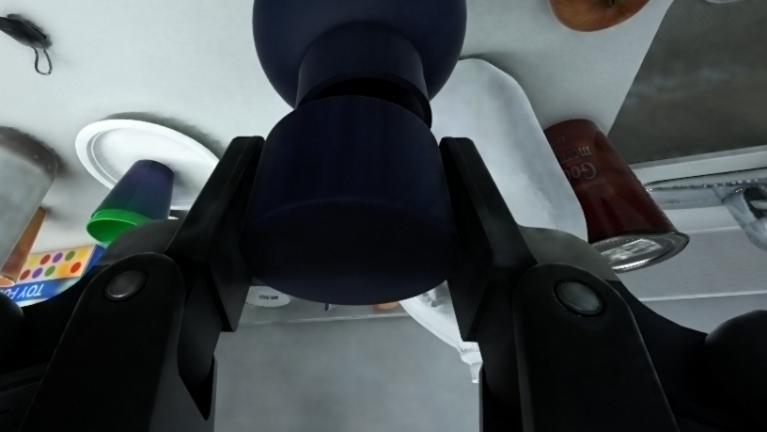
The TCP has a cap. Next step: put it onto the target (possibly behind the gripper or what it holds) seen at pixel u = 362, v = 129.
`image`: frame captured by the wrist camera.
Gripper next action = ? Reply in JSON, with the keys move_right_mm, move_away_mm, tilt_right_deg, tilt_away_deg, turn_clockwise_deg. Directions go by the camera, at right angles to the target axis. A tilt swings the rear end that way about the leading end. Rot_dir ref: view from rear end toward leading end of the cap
{"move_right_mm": 3.3, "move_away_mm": 0.1, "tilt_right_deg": 1, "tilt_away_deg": 4, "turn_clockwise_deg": 0}
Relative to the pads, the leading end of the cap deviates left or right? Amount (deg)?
0°
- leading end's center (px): (350, 166)
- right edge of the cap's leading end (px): (439, 165)
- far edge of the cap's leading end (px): (352, 216)
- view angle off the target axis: 45°
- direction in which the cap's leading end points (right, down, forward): [0.04, -0.75, 0.66]
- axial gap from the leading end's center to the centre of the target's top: 12.9 mm
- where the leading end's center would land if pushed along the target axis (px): (349, 129)
